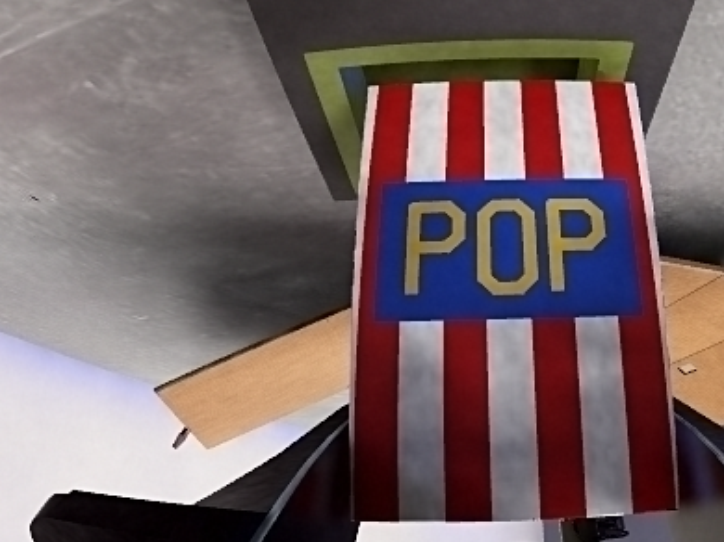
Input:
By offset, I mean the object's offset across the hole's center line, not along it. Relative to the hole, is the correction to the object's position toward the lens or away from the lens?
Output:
Away from the lens
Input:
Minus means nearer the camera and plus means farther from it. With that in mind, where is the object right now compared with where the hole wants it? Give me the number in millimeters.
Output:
-3.2 mm
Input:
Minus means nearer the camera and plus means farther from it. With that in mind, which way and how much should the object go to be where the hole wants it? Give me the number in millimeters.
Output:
+3.2 mm
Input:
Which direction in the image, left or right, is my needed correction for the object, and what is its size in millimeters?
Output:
Left, 8.5 mm
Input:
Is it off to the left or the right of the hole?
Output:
right
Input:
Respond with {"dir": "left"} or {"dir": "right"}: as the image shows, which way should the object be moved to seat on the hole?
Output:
{"dir": "left"}
